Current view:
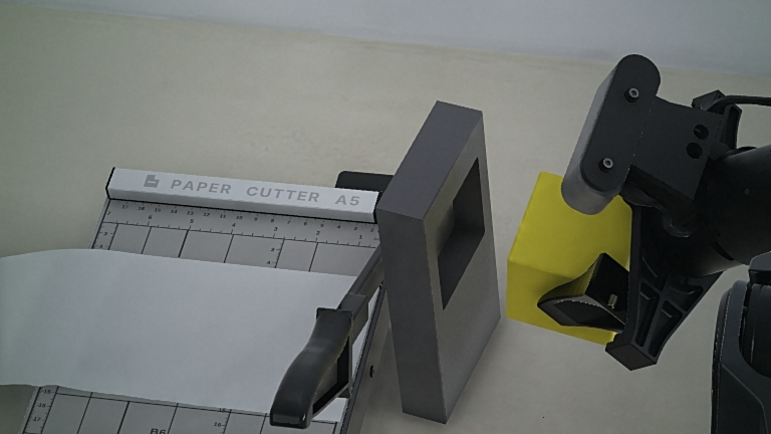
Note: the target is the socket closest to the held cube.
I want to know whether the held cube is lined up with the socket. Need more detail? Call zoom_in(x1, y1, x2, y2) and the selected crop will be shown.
zoom_in(340, 80, 640, 380)
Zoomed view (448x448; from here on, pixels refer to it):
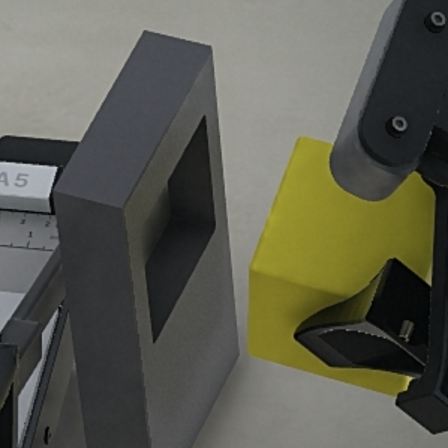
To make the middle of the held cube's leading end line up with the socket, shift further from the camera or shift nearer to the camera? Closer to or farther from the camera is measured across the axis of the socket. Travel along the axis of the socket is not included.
nearer
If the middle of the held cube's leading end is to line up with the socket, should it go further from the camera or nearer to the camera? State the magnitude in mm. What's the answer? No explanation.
nearer, 5 mm
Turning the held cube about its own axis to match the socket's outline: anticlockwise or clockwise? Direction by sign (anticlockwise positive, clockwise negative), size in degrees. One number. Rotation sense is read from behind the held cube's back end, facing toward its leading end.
-8
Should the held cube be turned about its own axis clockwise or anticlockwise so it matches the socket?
clockwise
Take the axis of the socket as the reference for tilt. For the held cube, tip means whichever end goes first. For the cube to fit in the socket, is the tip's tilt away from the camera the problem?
No
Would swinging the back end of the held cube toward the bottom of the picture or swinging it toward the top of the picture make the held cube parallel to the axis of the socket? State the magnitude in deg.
up, 1°
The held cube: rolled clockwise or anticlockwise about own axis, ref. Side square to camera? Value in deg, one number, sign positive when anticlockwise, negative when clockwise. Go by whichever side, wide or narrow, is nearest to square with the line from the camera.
-31
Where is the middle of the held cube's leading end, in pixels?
(271, 245)
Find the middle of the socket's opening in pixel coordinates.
(179, 229)
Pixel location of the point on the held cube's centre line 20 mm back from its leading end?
(324, 259)
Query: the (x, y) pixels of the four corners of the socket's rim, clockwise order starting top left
(205, 112), (216, 228), (153, 346), (140, 230)
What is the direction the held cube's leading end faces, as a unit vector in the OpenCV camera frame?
[-0.95, -0.26, 0.19]
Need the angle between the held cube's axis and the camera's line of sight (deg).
82°
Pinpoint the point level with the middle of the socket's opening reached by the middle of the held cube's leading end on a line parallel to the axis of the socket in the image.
(185, 223)
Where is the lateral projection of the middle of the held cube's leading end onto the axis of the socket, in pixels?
(265, 251)
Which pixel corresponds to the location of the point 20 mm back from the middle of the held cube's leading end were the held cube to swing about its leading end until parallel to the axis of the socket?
(322, 258)
